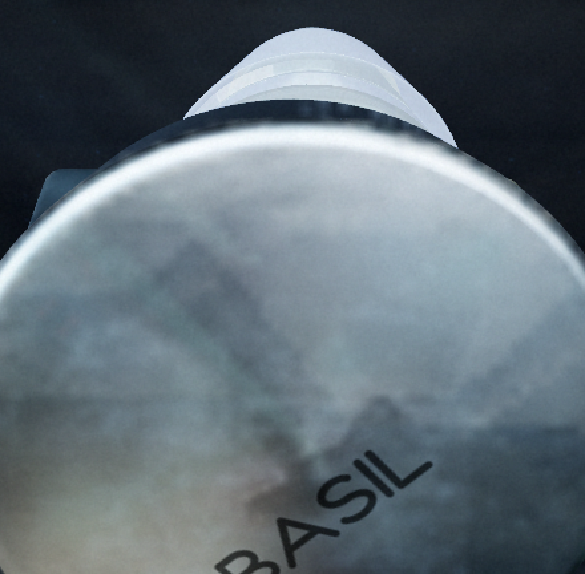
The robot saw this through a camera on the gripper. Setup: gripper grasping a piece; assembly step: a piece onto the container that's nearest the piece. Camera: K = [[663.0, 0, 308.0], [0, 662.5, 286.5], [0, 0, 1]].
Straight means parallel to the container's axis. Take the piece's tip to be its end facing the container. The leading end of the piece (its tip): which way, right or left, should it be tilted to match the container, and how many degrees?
Right, 4°
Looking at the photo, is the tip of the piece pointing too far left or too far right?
It's pointing too far left.
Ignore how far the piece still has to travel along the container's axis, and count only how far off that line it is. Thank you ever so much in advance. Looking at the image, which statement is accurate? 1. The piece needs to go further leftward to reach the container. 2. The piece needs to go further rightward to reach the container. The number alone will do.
2
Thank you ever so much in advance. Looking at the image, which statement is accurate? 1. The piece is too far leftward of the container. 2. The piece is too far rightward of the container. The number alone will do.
1
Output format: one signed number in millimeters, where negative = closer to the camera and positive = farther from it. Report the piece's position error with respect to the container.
0.7
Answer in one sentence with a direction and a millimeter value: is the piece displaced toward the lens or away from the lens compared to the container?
It is displaced 0.7 mm away from the lens.
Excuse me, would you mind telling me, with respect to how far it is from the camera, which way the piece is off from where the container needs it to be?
Too far from the camera
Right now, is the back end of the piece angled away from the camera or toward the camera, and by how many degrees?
Toward the camera, 4 degrees
